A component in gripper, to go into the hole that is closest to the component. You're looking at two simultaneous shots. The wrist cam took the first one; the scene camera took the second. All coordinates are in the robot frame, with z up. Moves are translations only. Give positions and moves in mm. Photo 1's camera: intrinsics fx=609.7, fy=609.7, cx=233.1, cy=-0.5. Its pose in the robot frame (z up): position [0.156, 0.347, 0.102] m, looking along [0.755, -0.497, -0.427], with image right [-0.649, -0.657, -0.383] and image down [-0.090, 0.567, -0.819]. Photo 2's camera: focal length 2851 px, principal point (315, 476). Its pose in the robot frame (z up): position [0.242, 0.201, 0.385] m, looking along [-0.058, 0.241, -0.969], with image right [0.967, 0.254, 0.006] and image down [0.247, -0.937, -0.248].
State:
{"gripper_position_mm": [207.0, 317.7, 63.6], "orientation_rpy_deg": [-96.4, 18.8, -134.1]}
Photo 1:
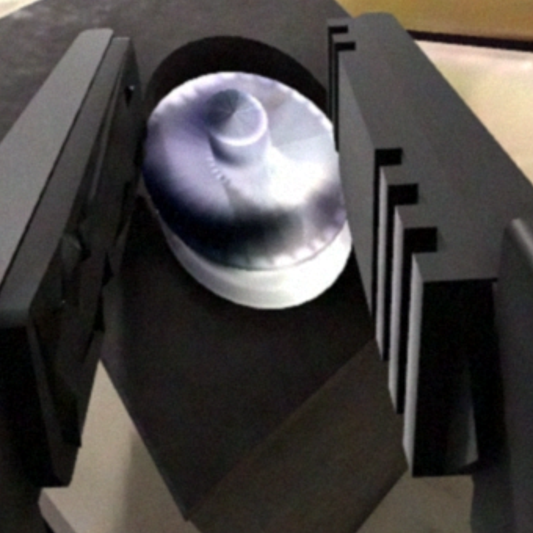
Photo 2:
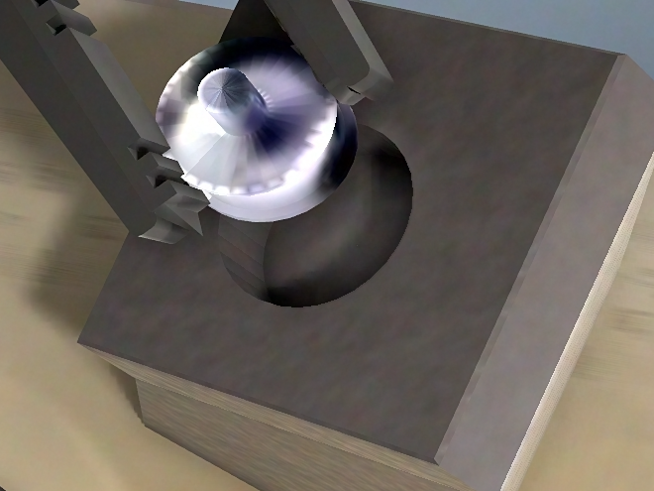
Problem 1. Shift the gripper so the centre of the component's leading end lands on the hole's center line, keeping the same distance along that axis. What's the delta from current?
[6.3, -8.1, 4.5]
